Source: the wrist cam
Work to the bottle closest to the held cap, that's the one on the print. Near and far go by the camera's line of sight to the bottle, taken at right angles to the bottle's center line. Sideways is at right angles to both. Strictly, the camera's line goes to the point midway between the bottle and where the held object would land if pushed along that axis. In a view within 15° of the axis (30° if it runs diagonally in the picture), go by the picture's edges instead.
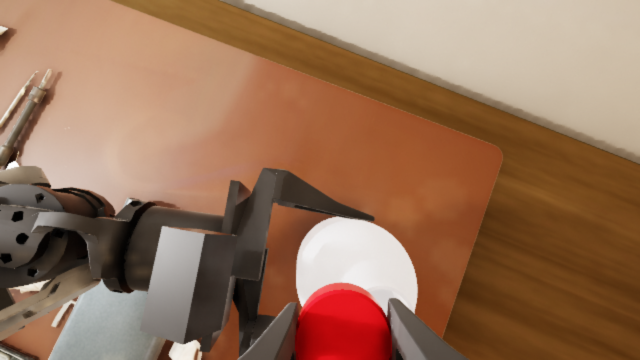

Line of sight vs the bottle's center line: 18°
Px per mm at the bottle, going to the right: 2.7
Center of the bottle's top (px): [382, 320]
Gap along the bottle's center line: 6 mm
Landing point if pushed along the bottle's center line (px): [340, 323]
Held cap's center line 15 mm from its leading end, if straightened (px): [345, 343]
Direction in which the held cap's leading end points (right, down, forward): [0.03, 0.17, 0.98]
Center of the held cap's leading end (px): [341, 328]
